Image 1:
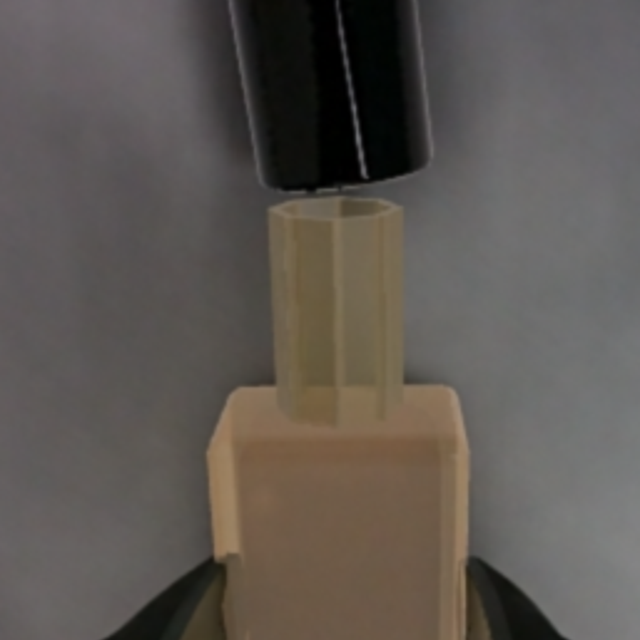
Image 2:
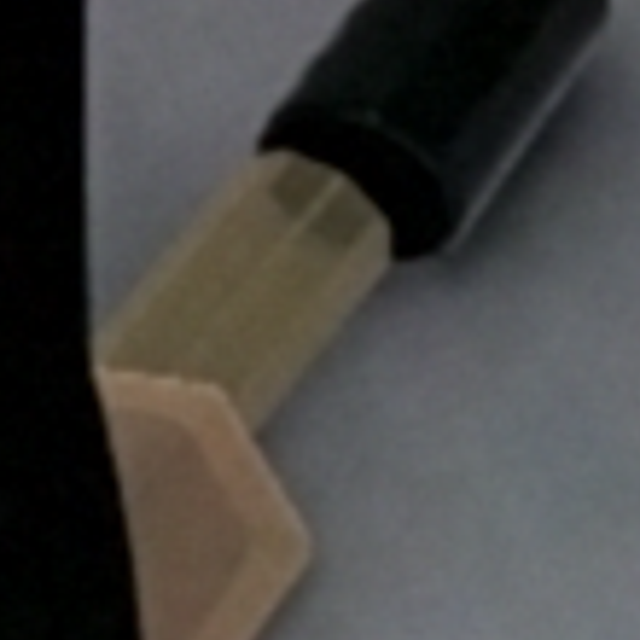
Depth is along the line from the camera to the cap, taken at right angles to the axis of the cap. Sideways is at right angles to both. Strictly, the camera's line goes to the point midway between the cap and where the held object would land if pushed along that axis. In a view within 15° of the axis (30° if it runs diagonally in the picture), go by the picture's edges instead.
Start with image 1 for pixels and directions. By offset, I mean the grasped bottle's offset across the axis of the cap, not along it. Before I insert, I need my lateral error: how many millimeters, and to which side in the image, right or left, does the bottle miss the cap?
2 mm, left
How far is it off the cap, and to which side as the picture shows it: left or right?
2 mm to the left
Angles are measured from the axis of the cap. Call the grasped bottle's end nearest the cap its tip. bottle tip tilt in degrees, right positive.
7
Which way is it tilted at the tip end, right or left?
right
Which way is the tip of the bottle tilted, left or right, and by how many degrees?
Right, 7 degrees
